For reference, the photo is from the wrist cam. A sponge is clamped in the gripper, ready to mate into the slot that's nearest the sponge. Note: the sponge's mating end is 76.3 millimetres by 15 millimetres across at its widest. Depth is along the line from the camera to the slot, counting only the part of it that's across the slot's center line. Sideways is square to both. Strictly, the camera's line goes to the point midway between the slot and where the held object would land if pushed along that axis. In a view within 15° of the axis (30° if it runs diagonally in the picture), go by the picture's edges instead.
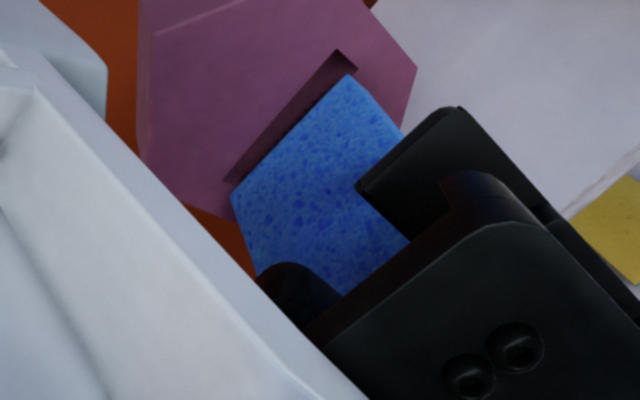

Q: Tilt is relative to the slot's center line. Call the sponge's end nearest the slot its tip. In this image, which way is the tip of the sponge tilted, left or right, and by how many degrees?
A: Right, 3 degrees

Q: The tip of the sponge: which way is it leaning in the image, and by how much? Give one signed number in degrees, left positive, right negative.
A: -3°

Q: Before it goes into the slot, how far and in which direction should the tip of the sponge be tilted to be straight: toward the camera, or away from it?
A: 2° away from the camera

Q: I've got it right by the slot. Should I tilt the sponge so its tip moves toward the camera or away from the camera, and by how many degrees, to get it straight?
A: Tip away from the camera, 2°

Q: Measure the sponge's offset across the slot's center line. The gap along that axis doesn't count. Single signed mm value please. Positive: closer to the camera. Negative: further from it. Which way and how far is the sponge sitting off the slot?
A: -5
